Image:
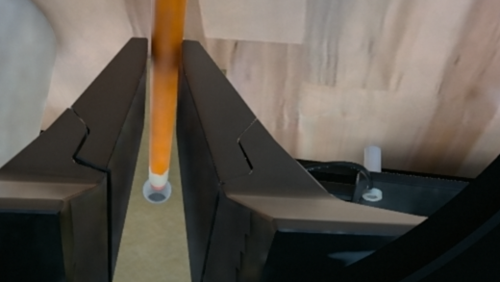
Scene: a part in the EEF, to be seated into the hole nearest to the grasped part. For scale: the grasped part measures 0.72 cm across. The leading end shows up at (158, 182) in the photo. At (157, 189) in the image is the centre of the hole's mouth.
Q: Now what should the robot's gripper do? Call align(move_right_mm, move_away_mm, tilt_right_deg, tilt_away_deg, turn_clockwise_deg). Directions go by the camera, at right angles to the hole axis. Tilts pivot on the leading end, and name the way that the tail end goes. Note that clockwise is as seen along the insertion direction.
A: align(-0.2, 1.7, 0, 4, 0)

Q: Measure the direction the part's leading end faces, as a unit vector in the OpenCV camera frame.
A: [-0.07, 0.47, 0.88]

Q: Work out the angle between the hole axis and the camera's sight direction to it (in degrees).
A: 22°

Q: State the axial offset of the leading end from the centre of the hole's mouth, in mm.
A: 11.4 mm

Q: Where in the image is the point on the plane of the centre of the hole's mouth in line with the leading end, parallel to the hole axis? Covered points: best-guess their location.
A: (157, 193)

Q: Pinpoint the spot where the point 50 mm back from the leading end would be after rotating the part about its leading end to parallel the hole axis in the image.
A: (161, 120)
